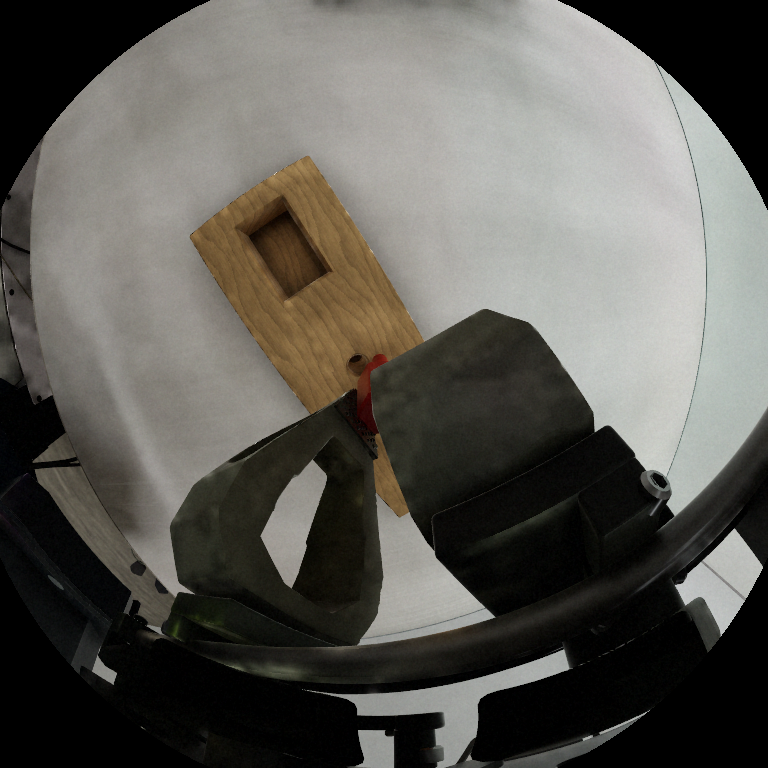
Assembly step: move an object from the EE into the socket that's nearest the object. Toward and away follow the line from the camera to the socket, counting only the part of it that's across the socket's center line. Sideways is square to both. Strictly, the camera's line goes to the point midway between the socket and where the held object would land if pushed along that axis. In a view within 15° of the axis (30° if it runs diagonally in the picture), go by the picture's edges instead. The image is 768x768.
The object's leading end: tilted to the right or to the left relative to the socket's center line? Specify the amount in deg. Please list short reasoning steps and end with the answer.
Leading end at [379, 356]
10 mm back along its center line: [380, 366]
If it were straight, that would be at [383, 362]
The difference has a component of 4.8 px to the left
At about 2.41 px/mm, that's 4.8 / 2.41 = 2.0 mm
Its back end leans asin(2.0 / 10) = 12° that way, so its leading end points to the right
Final answer: 12° right
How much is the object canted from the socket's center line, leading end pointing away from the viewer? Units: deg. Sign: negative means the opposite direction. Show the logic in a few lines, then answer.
Leading end at [379, 356]
10 mm back along its center line: [380, 366]
If it were straight, that would be at [383, 362]
The difference has a component of 2.6 px away from the viewer
At about 2.29 px/mm, that's 2.6 / 2.29 = 1.1 mm
Its back end leans asin(1.1 / 10) = 6° that way, so its leading end points toward the viewer
Final answer: -6
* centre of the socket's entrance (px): [358, 365]
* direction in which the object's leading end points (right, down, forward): [-0.07, -0.49, 0.87]
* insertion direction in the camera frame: [-0.19, -0.31, 0.93]
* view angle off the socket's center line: 16°
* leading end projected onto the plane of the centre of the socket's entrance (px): [378, 355]
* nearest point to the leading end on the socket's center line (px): [358, 366]
